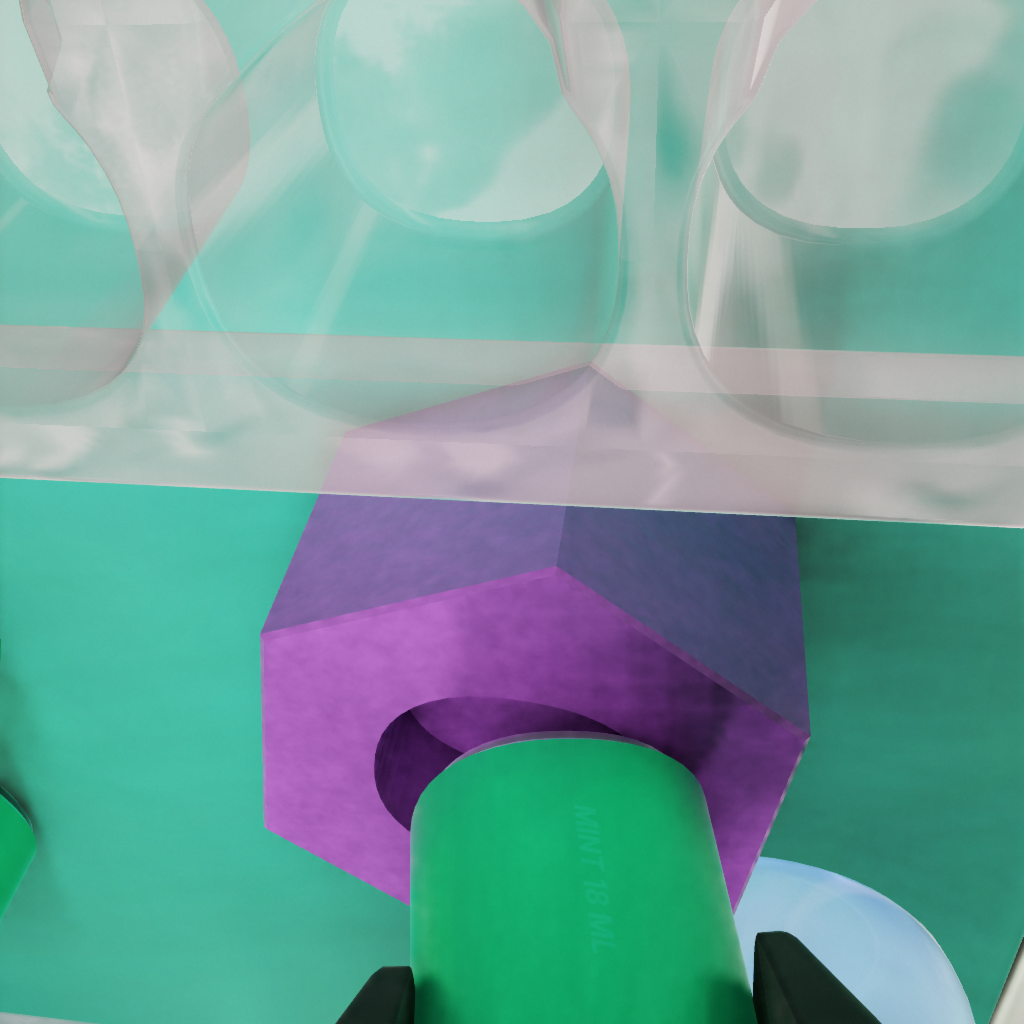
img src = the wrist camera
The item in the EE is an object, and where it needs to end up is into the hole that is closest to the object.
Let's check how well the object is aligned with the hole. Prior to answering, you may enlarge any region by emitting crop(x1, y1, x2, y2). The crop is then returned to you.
crop(210, 394, 840, 1024)
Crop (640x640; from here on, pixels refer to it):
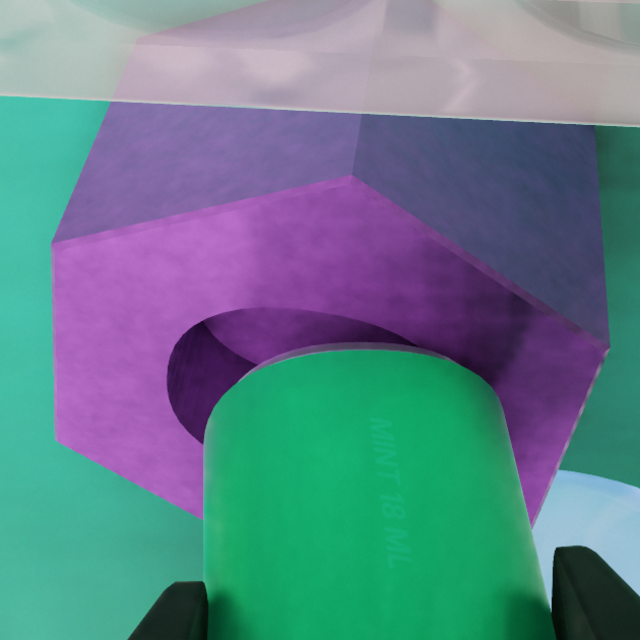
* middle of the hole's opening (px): (308, 401)
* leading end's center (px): (349, 408)
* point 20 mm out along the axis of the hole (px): (280, 565)
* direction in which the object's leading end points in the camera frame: [-0.06, -0.62, 0.78]
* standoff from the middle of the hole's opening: 3.5 mm
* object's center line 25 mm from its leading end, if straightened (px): (319, 633)
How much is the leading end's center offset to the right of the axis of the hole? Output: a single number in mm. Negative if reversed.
4.5
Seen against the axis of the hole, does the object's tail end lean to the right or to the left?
right
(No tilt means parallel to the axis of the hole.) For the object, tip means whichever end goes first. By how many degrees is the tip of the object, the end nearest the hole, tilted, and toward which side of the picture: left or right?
11° to the left
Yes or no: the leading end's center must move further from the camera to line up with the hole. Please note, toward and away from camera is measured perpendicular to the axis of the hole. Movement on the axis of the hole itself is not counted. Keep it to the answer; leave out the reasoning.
yes
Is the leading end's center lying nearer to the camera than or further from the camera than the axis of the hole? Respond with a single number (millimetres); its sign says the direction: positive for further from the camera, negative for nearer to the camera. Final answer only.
-4.4
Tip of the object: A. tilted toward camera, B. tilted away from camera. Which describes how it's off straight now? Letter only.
B
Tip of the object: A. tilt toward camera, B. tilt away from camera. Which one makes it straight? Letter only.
A
